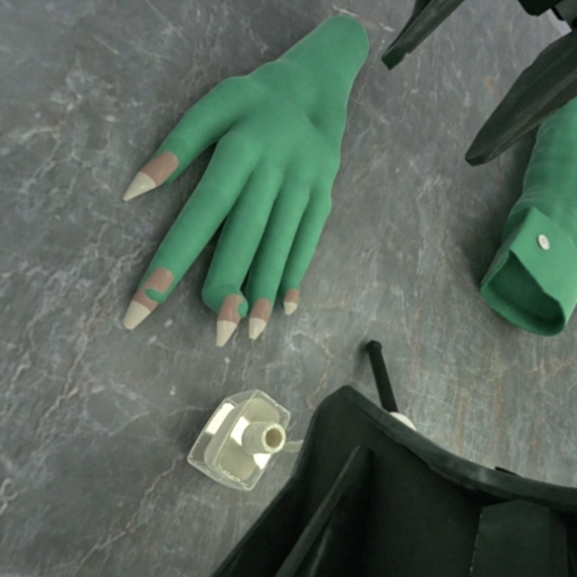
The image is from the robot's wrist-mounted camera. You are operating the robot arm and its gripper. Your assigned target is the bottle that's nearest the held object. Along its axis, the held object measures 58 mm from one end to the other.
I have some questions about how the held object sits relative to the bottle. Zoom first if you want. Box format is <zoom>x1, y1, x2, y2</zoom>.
<zoom>230, 380, 330, 480</zoom>
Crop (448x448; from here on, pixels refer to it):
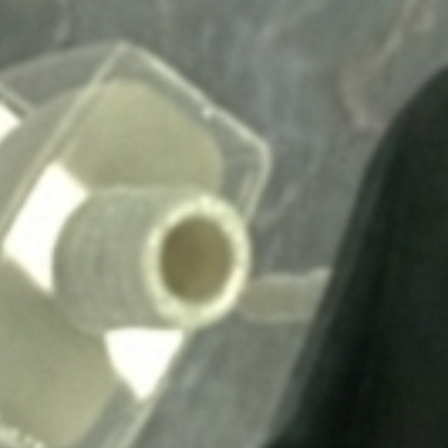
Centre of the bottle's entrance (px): (196, 259)
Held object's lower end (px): (246, 298)
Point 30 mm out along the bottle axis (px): (421, 254)
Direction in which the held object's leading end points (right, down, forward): [-0.51, 0.29, 0.81]
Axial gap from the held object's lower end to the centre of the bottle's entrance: 7.2 mm
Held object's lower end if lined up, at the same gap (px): (244, 258)
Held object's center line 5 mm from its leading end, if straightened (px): (282, 299)
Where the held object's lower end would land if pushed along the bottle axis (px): (198, 298)

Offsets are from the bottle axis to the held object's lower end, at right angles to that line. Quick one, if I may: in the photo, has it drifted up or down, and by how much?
Down, 3.1 mm
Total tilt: 4°
